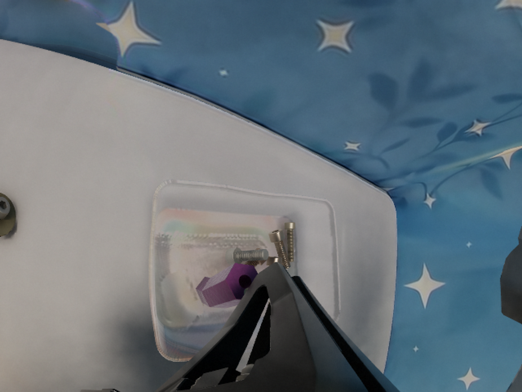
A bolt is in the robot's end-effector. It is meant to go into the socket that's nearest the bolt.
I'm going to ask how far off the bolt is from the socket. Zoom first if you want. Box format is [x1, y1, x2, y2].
[210, 250, 310, 350]
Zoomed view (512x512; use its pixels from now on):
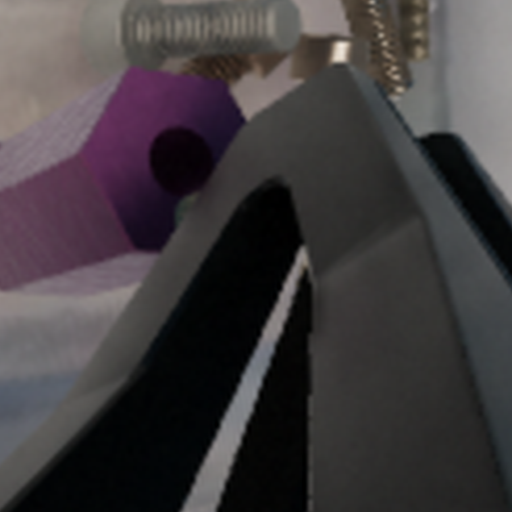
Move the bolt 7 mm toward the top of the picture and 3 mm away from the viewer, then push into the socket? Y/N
No. Tilt the bolt's back end 3 deg toward the top of the picture and 8 deg toward the viewer, pivoting on its leading end. Then make that move, and slide it straight in.
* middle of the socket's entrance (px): x=182, y=161
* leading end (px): x=193, y=222
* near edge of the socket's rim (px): x=151, y=173
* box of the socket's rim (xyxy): [148, 126, 214, 197]
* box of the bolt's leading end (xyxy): [170, 195, 215, 249]
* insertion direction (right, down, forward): [-0.53, 0.50, 0.69]
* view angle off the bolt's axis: 39 deg
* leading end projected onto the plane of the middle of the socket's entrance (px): x=181, y=226
